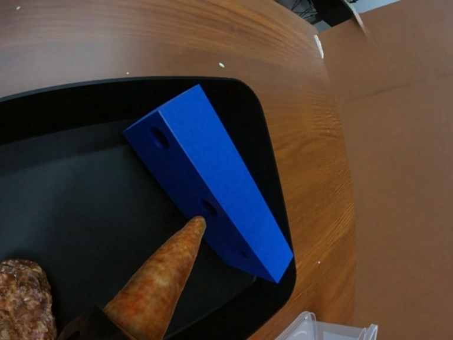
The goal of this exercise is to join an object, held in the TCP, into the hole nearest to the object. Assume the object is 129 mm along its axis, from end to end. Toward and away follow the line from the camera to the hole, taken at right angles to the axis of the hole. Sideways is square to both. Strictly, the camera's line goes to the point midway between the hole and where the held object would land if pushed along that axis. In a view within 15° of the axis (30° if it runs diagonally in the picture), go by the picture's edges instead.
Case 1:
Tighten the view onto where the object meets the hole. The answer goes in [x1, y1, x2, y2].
[140, 180, 240, 280]
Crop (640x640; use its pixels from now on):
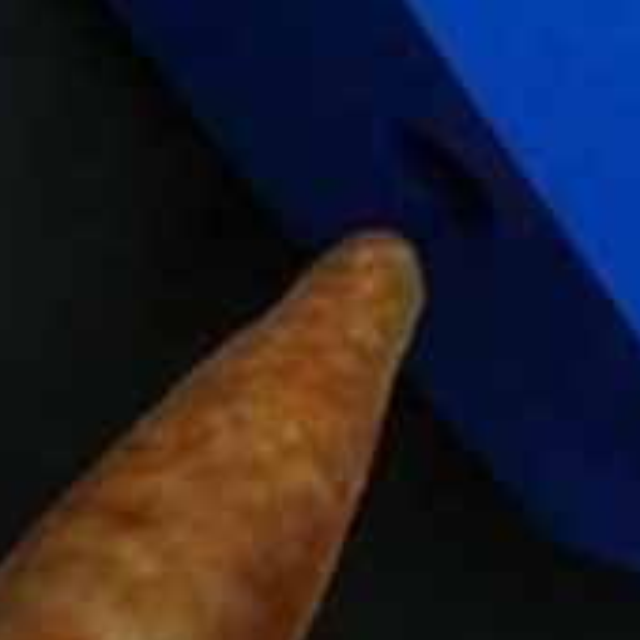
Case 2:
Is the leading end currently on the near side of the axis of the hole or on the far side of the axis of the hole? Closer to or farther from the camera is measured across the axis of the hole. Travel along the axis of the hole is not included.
far side
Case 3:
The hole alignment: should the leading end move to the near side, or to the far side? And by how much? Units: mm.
near side, 6.9 mm
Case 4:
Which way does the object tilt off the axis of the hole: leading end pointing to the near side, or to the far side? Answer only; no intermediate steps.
far side
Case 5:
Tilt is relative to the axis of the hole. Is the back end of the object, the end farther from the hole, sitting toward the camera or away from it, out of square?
Toward the camera
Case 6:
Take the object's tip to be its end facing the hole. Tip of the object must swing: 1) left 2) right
2
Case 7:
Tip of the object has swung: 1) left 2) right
1
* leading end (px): [395, 245]
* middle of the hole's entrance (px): [432, 178]
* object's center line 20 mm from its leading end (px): [297, 401]
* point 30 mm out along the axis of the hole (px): [196, 452]
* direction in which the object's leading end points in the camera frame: [0.29, -0.43, 0.86]
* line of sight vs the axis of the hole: 69 deg
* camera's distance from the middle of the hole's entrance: 11.7 cm
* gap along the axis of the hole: 4.3 mm
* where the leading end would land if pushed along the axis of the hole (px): [425, 209]
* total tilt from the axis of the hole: 27 deg
